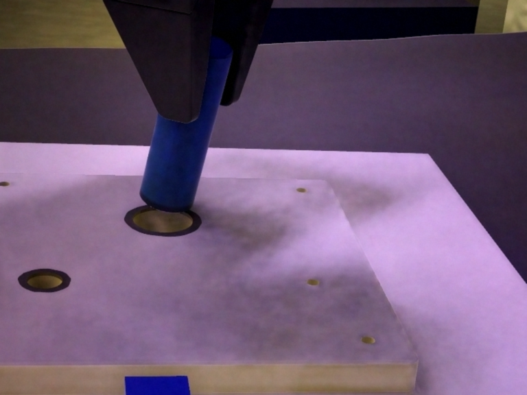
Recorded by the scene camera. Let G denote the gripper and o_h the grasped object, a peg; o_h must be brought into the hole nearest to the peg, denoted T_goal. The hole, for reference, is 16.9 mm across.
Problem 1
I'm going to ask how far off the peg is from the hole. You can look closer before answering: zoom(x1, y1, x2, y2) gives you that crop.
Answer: zoom(80, 60, 280, 260)
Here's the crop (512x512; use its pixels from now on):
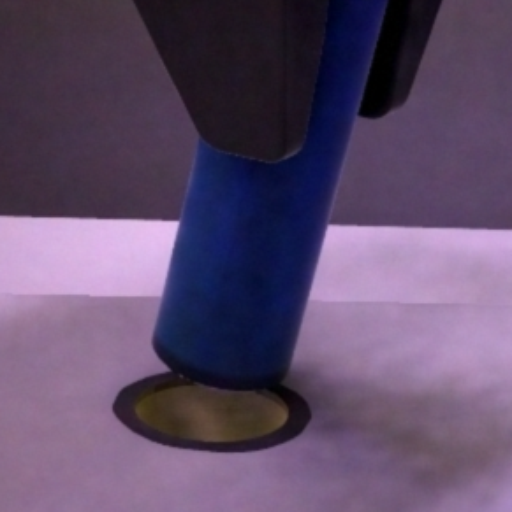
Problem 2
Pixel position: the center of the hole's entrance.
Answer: (211, 408)
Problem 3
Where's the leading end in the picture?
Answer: (220, 356)
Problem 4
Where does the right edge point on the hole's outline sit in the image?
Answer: (289, 412)
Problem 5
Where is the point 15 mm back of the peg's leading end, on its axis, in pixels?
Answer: (248, 243)
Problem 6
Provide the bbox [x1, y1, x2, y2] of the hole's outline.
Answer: [135, 377, 287, 441]
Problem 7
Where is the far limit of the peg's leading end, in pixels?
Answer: (223, 321)
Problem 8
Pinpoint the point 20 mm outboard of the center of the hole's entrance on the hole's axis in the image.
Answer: (220, 242)
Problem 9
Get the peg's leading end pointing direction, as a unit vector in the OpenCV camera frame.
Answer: [-0.25, 0.84, 0.48]
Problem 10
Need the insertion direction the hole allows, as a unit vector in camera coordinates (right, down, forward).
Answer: [-0.08, 0.92, 0.39]
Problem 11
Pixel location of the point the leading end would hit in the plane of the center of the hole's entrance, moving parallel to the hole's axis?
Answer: (219, 379)
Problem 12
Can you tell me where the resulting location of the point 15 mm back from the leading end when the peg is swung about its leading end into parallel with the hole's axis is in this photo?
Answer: (227, 233)
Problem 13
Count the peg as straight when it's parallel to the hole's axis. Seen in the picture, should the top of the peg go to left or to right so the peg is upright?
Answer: left
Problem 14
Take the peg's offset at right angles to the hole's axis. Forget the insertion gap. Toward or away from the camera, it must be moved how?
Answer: Toward the camera
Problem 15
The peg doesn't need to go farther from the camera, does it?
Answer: No, it doesn't.
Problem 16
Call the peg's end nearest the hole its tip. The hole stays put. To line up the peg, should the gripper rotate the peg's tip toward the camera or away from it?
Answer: Rotate the tip 7° toward the camera.
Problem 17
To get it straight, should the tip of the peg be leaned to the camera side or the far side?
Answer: Lean it 7° to the camera side.
